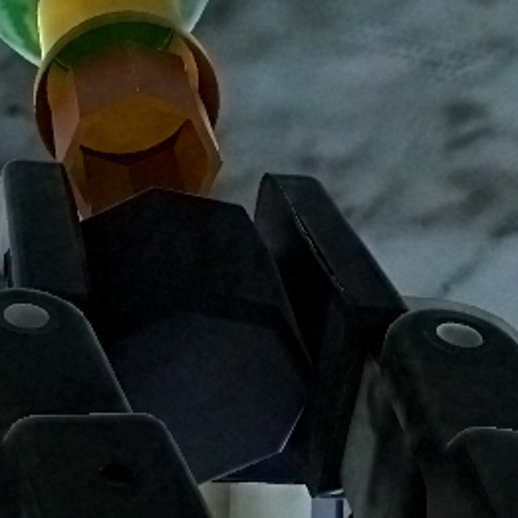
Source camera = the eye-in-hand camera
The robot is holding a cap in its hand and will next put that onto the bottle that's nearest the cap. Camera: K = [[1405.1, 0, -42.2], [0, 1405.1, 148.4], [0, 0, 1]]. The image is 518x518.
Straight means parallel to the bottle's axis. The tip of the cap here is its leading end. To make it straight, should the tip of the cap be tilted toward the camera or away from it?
The tip should be tilted 4° away from the camera.
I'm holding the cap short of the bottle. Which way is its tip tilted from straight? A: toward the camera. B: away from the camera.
A
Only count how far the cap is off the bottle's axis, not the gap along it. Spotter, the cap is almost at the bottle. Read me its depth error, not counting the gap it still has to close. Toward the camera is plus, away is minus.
+1 mm
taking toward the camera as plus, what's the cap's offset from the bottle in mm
+1 mm
